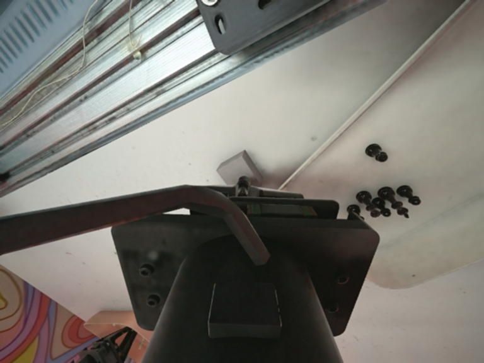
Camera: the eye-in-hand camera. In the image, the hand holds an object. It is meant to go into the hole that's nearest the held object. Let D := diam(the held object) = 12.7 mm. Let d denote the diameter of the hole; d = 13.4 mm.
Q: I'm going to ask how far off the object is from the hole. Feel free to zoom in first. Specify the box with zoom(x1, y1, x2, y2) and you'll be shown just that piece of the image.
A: zoom(190, 120, 290, 220)
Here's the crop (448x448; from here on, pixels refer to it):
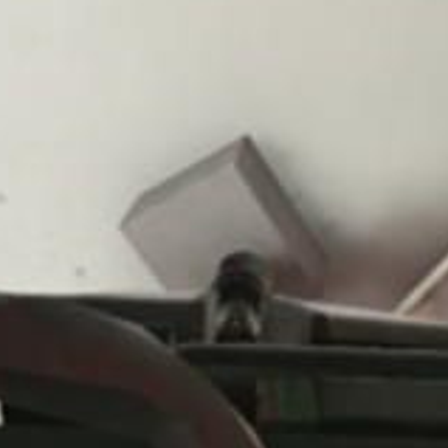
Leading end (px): (238, 290)
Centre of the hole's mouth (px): (245, 276)
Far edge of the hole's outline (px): (238, 298)
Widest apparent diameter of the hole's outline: 56 px
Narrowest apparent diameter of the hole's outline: 48 px
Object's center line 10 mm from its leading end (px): (237, 315)
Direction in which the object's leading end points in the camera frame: [0.04, -0.51, 0.86]
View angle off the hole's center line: 32°
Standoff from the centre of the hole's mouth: 10 mm
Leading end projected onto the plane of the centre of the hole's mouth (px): (245, 269)

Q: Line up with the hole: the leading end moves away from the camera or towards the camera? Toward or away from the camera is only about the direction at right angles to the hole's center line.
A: Away

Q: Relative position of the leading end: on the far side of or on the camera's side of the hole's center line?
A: Camera's side
